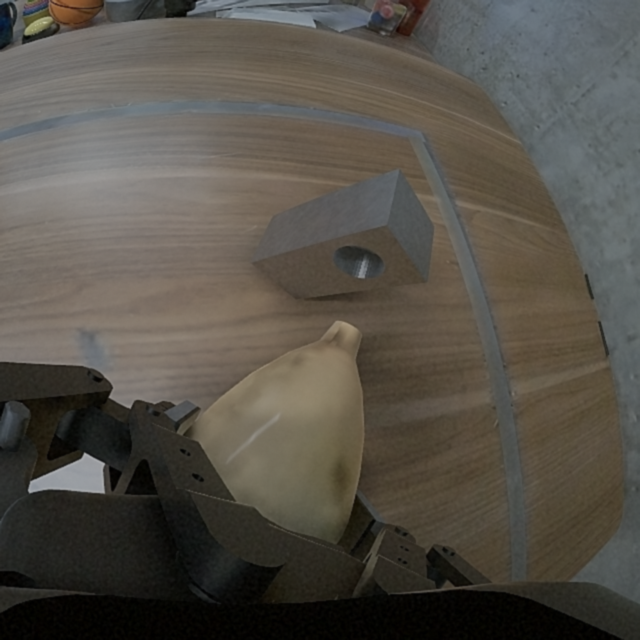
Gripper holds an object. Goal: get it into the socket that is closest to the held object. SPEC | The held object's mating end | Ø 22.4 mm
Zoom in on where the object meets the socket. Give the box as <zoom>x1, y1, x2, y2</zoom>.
<zoom>160, 170, 520, 530</zoom>
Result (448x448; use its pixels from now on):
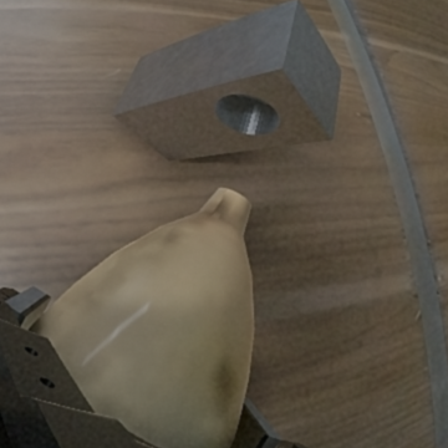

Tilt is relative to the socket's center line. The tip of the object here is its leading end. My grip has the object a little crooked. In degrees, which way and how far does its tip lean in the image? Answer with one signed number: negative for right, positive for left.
-12°

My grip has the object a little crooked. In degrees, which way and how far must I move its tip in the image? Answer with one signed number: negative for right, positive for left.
12°

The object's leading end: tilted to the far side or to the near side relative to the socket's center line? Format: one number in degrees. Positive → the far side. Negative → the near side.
-5

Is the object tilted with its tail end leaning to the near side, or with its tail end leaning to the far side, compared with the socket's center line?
far side

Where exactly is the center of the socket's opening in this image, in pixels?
[247, 115]

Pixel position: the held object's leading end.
[236, 195]

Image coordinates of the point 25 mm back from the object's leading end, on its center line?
[199, 264]

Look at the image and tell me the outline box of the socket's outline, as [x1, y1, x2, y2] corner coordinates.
[215, 94, 279, 134]

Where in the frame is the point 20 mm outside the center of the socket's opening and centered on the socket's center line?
[233, 163]

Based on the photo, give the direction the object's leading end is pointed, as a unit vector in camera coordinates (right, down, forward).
[0.47, -0.83, 0.28]

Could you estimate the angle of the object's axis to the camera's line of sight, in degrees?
72

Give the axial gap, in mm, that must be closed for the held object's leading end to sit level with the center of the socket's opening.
30 mm

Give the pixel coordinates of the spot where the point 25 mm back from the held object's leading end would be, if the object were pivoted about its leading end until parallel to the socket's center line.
[215, 269]

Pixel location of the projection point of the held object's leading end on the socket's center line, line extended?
[225, 191]

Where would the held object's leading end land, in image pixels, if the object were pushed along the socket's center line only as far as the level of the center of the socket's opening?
[256, 120]
